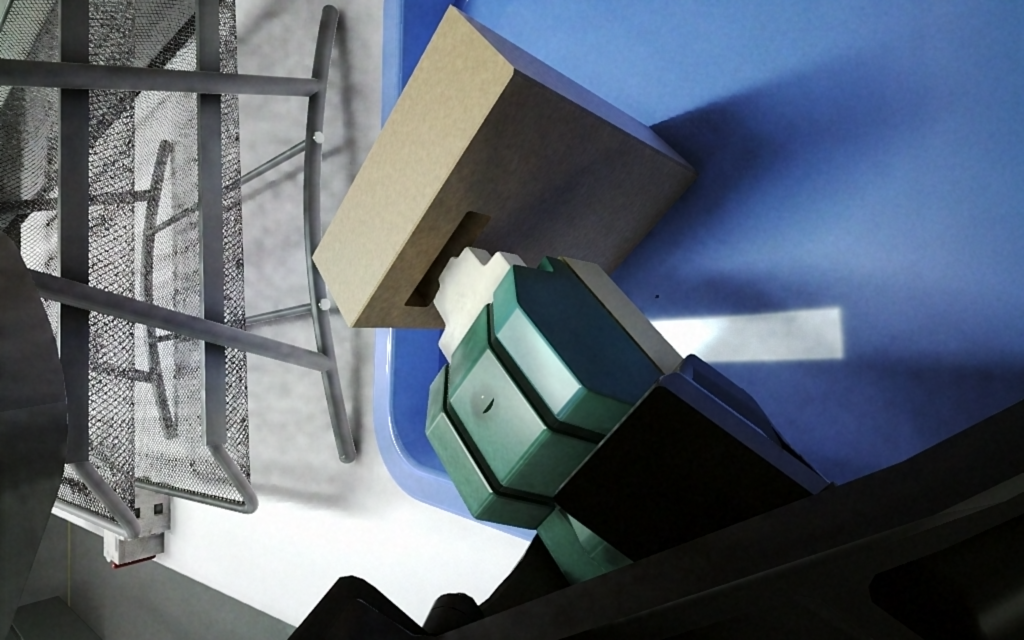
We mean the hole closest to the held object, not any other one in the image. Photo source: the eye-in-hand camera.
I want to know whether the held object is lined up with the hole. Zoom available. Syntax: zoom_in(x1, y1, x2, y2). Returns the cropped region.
zoom_in(280, 70, 710, 500)
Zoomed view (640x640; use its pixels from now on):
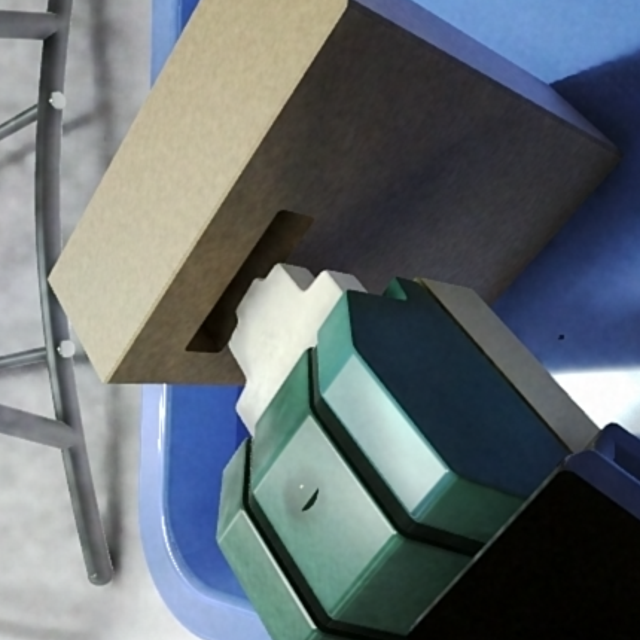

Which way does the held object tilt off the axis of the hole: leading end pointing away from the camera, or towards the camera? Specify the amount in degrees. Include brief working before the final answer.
If it were straight, the held object would be seen about 55° from end-on
It's seen about 50° from end-on
Its rear end leans 55 - 50 = 5° towards the camera, so its leading end points away from the camera
Final answer: 5° away

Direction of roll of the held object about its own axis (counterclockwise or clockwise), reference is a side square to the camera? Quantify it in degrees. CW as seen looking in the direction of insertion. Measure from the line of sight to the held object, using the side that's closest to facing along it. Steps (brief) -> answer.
Across its leading end, its midline runs from (248, 314) to (271, 277)
Square to the camera, that would run from (239, 309) to (279, 282)
So it's rolled about 34° counterclockwise
Final answer: 34° counterclockwise

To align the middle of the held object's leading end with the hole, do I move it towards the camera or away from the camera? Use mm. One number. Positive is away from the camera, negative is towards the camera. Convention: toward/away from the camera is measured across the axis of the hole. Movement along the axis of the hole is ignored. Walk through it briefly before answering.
Leading end at (259, 296), hole at (247, 286)
Gap along the axis ≈ 1.3 mm
Pushed straight in, it lands at (256, 291)
Its miss has a component of 9.0 px away from the camera
Scale that way ≈ 3.14 px/mm
Offset = 9.0 / 3.14 = 2.9 mm
Final answer: -2.9
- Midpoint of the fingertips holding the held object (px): (549, 561)
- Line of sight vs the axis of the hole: 54°
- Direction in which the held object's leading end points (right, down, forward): [-0.50, -0.68, 0.54]
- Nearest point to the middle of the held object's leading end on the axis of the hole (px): (250, 291)
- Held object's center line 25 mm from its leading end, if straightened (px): (326, 393)
